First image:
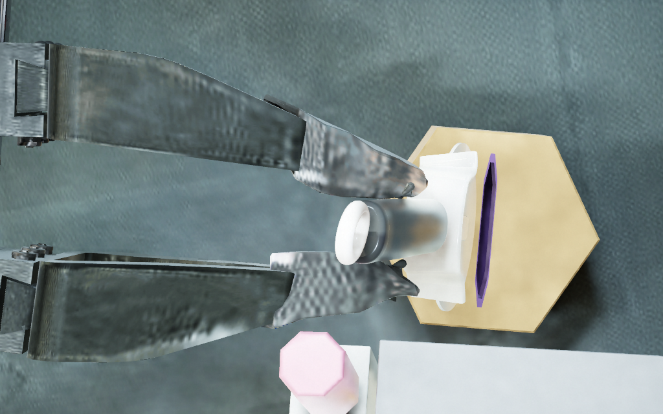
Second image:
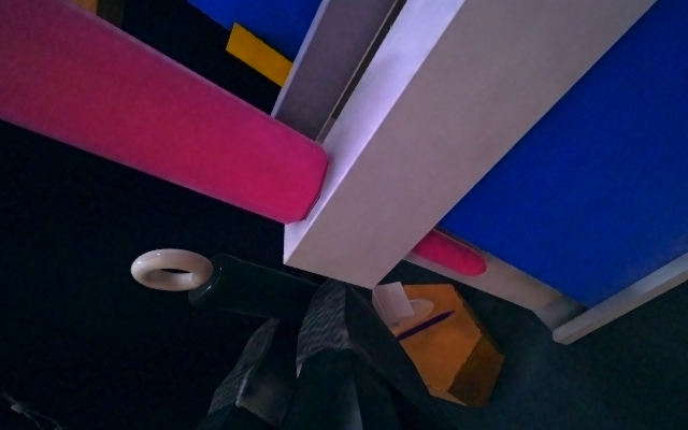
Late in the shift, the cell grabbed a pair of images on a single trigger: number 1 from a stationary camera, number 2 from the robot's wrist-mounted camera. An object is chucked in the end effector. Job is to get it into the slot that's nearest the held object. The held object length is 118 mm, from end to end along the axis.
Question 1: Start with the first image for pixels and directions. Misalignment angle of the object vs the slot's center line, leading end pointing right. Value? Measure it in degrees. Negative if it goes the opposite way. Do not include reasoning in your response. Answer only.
+17.3
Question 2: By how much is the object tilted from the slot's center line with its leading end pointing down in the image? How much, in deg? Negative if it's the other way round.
+2.6
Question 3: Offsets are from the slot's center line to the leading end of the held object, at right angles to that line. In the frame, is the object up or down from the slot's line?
It's up from the line in the frame.
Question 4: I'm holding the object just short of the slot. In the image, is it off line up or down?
up
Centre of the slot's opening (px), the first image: (486, 230)
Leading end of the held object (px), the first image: (473, 224)
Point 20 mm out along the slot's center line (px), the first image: (493, 236)
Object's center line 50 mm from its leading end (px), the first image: (426, 230)
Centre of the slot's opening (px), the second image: (421, 327)
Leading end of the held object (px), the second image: (408, 326)
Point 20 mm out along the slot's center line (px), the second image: (403, 311)
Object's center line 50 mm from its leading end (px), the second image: (356, 314)
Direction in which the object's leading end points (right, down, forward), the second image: [0.58, 0.43, 0.69]
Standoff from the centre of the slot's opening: 14 mm
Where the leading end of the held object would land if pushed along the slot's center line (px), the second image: (421, 337)
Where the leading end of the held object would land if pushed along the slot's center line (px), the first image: (469, 221)
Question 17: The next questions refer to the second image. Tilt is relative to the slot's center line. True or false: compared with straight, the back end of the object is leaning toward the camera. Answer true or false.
true
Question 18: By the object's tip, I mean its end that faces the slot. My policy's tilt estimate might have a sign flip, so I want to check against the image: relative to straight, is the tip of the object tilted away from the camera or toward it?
The tip is tilted away from the camera.
